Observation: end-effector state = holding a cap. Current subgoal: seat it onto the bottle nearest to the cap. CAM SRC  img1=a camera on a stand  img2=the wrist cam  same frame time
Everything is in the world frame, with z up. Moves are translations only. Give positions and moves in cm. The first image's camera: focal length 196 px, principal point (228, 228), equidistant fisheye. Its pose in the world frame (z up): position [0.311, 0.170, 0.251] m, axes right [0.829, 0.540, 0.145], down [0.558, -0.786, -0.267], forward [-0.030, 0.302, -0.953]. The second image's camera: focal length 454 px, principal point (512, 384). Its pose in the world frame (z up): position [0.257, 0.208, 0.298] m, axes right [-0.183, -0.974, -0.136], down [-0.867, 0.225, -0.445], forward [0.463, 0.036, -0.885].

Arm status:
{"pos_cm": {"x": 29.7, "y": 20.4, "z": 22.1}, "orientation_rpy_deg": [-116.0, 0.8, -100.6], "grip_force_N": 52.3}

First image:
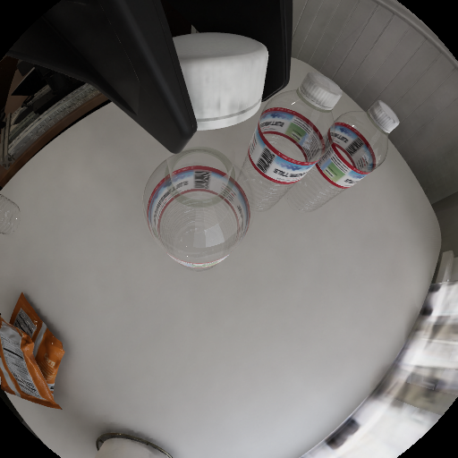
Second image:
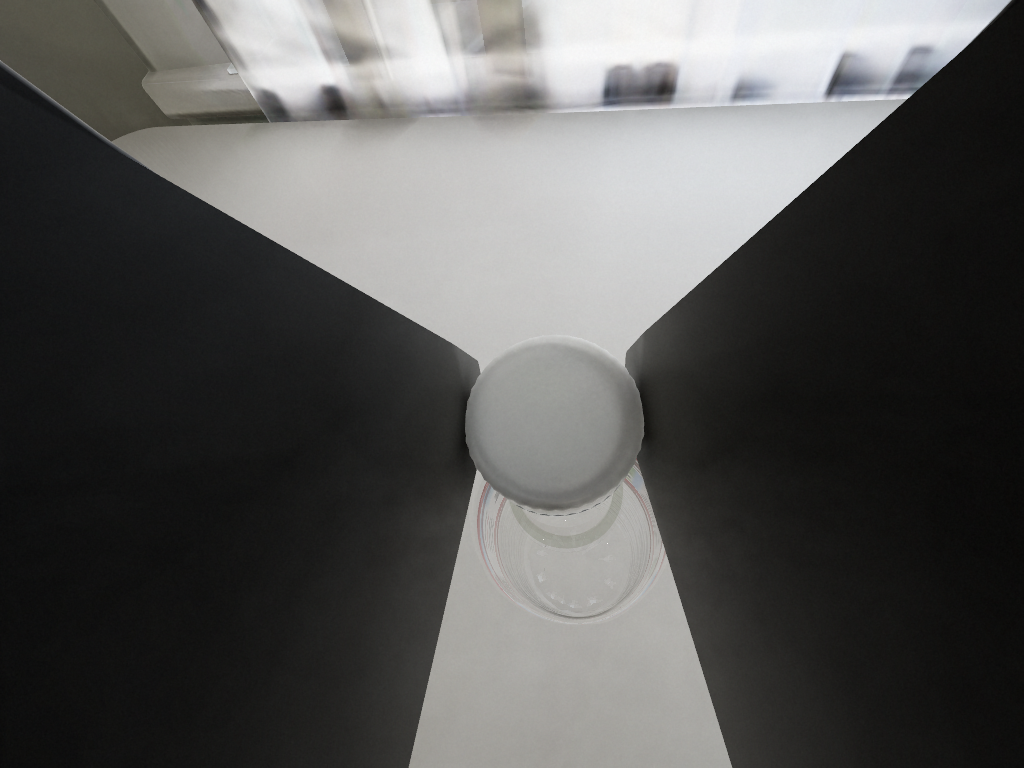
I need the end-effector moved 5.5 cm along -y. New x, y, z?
{"x": 29.7, "y": 14.9, "z": 22.1}
